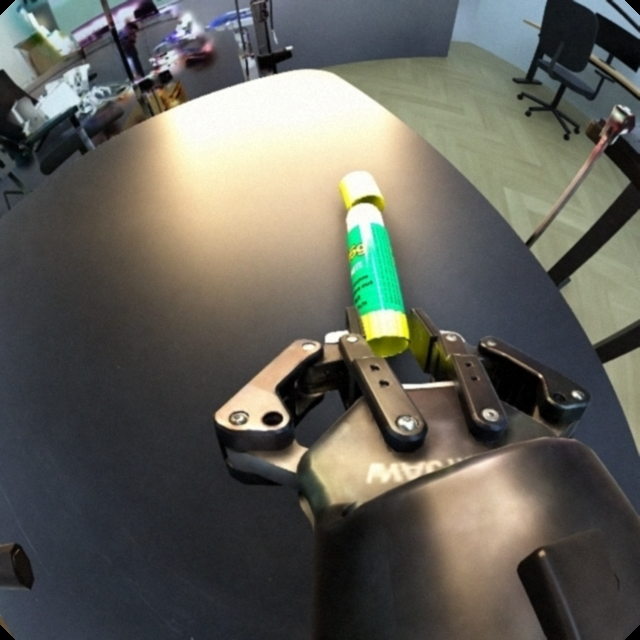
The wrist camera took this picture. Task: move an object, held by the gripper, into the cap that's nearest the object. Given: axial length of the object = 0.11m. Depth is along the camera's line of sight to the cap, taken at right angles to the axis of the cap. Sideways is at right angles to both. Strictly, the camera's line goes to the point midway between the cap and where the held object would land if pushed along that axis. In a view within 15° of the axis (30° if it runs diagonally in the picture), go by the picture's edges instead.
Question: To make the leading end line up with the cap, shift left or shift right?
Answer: Right

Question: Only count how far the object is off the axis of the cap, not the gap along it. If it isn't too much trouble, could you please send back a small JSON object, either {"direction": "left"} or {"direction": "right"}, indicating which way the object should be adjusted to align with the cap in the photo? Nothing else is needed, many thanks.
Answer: {"direction": "right"}

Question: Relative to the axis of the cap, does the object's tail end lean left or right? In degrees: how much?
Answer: Left, 7 degrees

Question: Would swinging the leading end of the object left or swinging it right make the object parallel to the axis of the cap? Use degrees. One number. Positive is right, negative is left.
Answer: -7

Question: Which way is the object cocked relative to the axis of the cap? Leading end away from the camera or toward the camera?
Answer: Away

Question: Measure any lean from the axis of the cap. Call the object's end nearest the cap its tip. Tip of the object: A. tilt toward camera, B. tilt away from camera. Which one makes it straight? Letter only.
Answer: A
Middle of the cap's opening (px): [366, 208]
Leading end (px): [363, 215]
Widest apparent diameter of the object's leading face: 32 px
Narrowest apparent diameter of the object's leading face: 24 px
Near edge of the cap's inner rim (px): [362, 197]
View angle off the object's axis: 42 degrees
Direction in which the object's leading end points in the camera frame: [-0.03, -0.87, 0.49]
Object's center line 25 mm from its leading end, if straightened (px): [372, 240]
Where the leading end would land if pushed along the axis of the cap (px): [361, 209]
